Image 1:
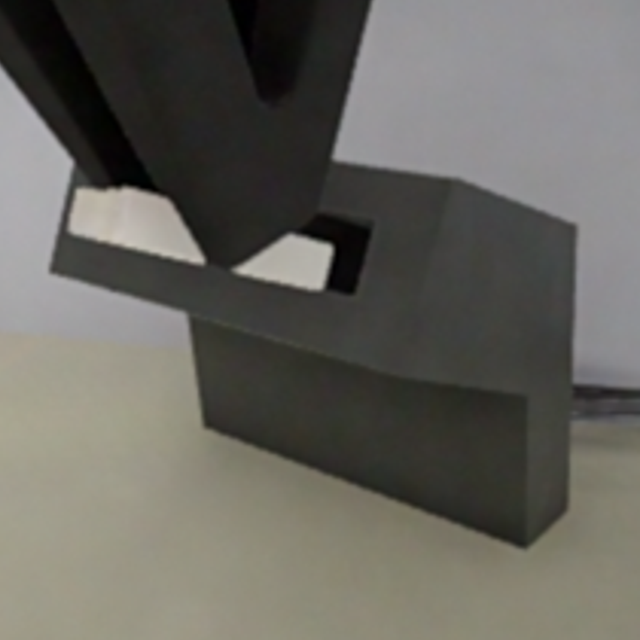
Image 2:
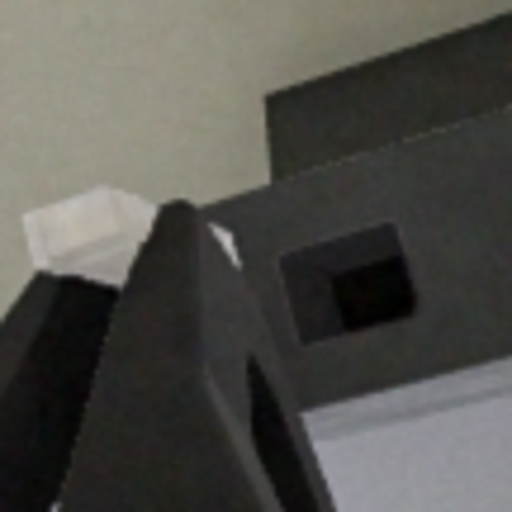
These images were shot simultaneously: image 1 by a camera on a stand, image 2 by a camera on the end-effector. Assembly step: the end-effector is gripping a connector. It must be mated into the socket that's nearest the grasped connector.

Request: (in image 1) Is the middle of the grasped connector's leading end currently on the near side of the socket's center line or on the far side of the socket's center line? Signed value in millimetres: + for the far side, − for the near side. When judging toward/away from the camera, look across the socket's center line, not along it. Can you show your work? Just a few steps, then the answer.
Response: Image 1: leading end at (299, 263), socket at (323, 250)
Image 2: leading end at (201, 267), socket at (347, 283)
Let g be the gap along the axis, d the offset away from image 1's camera, and s the offset downward in image 1
s ≈ 2.1 mm
In image 1 it looks 2.1 mm out along the axis: 0.58 g + 0.81 d - 0.01 s = 2.1
In image 2 it looks 13.1 mm out along the axis: 0.29 g - 0.78 d + 0.56 s = 13.1
Solving: g = 16.5 mm, d = -9.2 mm
Answer: -9.2

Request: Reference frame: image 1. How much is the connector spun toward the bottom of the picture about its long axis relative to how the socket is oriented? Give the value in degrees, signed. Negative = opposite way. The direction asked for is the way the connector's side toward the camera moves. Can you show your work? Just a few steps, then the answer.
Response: Across its leading end, its midline runs from (293, 285) to (304, 241)
Matched to the socket, that would run from (293, 284) to (305, 241)
So it's rolled about 1° toward the top of the picture
Answer: -1

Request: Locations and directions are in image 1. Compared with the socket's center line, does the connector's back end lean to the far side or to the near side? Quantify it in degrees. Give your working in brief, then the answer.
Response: Leading end at (299, 263)
30 mm back along its center line: (105, 212)
If it were straight, that would be at (104, 215)
The difference has a component of 0.1 px to the near side
At about 7.64 px/mm, that's 0.1 / 7.64 = 0.0 mm
Its back end leans asin(0.0 / 30) = 0° that way
Answer: 0 deg
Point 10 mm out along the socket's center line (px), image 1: (274, 237)
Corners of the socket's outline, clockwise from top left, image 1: (293, 204), (376, 219), (355, 298), (273, 278)
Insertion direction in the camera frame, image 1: [0.72, 0.07, 0.69]
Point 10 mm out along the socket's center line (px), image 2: (318, 272)
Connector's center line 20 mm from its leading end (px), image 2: (121, 243)
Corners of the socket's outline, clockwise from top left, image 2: (276, 255), (394, 220), (421, 313), (301, 346)
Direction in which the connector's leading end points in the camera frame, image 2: [0.46, 0.21, 0.87]
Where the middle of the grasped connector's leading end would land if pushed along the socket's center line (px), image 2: (256, 286)
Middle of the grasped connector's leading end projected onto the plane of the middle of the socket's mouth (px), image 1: (380, 283)
